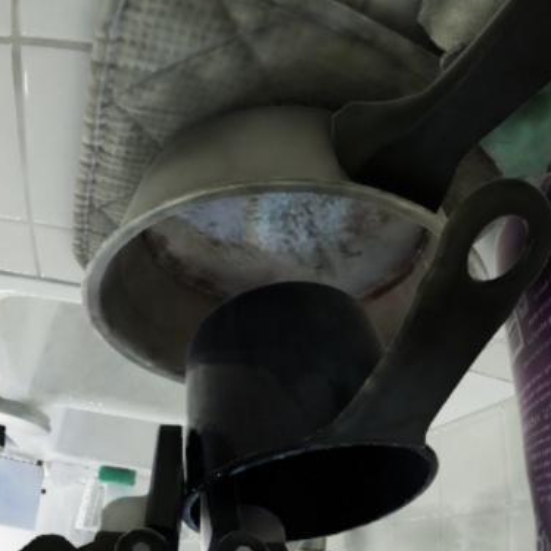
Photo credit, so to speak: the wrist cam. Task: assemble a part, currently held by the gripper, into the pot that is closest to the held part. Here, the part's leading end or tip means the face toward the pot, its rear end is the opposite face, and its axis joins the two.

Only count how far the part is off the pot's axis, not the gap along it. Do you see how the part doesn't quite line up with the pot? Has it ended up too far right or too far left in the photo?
It's ended up too far left.

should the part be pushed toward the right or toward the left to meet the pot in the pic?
toward the right

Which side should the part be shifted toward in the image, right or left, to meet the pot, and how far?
Right, 2.6 mm

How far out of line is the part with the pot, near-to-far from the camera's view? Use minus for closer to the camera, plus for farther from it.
-10.0 mm

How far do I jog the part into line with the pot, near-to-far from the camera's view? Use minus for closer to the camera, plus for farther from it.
+10.0 mm

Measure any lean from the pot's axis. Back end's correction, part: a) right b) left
b

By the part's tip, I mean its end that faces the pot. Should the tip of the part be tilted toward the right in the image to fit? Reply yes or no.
yes

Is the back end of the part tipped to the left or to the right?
right

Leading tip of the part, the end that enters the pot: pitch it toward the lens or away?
Toward the lens
